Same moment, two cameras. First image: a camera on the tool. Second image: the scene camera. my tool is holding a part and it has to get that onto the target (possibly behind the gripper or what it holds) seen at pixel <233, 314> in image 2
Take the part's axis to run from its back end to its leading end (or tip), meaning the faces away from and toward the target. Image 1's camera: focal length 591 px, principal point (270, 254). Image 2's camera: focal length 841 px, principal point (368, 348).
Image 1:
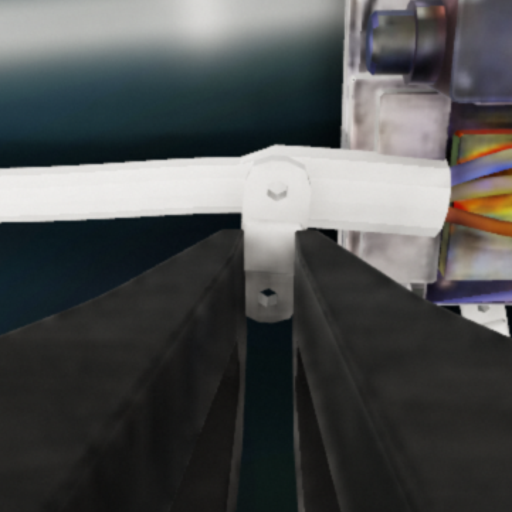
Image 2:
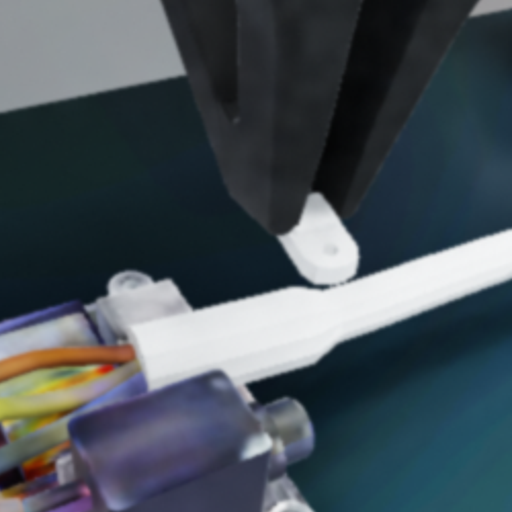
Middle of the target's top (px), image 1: (351, 202)
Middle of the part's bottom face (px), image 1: (272, 237)
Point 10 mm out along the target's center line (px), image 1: (360, 227)
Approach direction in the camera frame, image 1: [0.02, -0.40, 0.92]
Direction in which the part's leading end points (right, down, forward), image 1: [0.02, -0.38, 0.93]
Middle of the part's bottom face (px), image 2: (304, 233)
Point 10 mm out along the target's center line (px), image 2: (237, 259)
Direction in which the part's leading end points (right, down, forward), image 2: [-0.17, 0.68, 0.72]
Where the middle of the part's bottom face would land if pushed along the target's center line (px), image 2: (297, 288)
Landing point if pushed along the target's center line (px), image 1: (273, 210)

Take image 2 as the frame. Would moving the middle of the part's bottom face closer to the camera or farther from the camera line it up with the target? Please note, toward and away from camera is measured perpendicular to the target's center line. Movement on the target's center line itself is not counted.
Closer

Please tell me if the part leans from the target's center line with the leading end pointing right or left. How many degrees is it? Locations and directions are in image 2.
1° left

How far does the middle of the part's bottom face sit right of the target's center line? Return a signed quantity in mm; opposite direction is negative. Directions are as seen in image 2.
8.6

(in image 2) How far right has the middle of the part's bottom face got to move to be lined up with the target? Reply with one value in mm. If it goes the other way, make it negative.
-8.6
